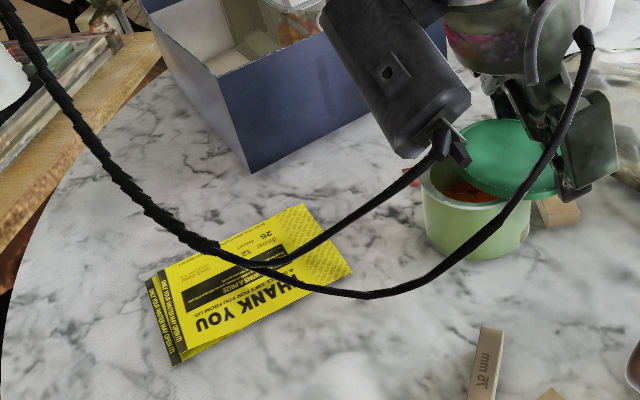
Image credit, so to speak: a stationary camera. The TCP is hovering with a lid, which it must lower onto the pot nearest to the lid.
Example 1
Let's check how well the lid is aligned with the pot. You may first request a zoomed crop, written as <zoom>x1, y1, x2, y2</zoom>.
<zoom>300, 50, 640, 390</zoom>
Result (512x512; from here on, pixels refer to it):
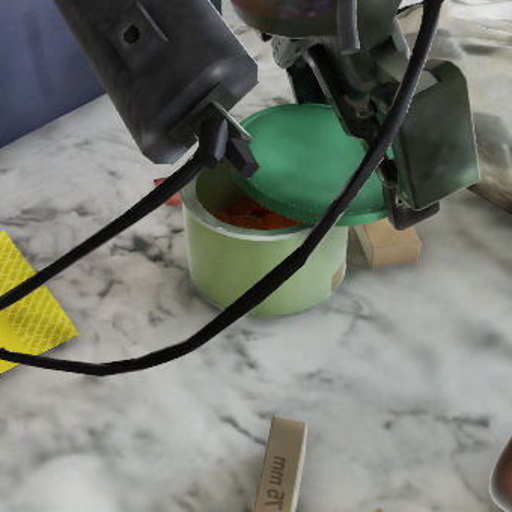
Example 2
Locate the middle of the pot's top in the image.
(263, 178)
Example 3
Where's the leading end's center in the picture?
(317, 164)
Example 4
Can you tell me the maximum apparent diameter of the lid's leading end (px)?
188 px
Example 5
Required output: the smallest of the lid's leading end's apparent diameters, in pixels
110 px
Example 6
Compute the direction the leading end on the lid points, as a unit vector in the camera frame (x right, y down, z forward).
[0.02, 0.72, 0.69]
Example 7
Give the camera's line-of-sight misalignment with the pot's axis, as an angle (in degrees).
49 degrees
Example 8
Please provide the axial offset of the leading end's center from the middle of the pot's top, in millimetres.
9 mm
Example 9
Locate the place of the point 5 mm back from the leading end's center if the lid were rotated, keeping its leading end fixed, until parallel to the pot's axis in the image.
(318, 156)
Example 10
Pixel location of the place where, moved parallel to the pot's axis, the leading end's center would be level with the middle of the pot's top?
(317, 179)
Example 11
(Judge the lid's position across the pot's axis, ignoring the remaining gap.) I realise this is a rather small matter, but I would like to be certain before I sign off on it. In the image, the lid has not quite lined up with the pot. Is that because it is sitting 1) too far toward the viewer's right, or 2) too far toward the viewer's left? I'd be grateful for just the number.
1
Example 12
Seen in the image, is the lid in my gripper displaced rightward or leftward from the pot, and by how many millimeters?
Rightward, 26 mm
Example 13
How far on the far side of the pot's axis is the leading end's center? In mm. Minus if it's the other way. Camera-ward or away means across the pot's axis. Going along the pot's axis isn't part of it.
-1
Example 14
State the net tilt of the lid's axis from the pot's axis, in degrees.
10 degrees
